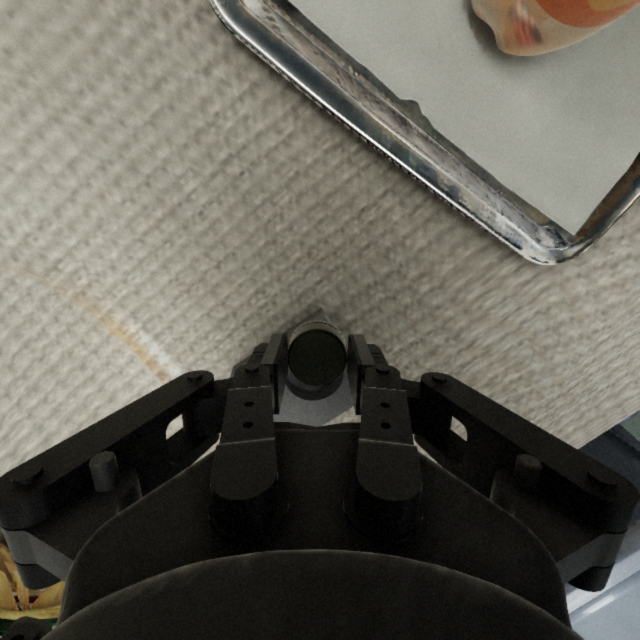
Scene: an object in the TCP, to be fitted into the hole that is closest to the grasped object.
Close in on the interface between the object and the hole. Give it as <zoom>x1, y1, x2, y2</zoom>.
<zoom>210, 210, 420, 420</zoom>
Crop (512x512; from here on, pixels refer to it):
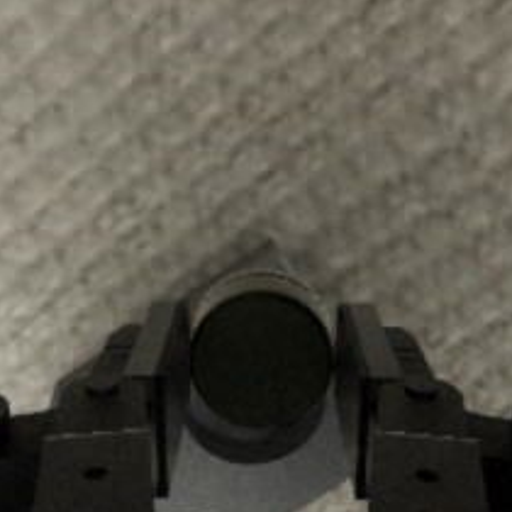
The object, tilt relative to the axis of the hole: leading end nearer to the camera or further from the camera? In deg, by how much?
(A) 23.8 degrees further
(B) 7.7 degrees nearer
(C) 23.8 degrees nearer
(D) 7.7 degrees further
D
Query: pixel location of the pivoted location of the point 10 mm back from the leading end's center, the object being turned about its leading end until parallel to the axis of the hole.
[266, 355]
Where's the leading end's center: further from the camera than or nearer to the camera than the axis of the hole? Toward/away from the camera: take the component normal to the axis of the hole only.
nearer
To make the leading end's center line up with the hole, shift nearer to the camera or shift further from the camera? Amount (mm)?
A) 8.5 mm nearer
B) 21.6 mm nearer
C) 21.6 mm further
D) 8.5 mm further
C
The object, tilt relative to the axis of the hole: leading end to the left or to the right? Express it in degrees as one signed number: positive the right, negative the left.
+5.2
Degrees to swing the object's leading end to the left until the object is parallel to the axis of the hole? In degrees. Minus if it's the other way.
+5.2
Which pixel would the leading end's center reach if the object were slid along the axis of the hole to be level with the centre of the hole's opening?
[257, 319]
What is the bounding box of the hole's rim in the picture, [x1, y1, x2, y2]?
[181, 336, 326, 464]
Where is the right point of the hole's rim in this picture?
[325, 386]
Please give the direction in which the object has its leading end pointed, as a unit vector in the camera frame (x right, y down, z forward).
[0.00, -0.23, 0.97]
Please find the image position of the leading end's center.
[262, 336]
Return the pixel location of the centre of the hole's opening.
[254, 402]
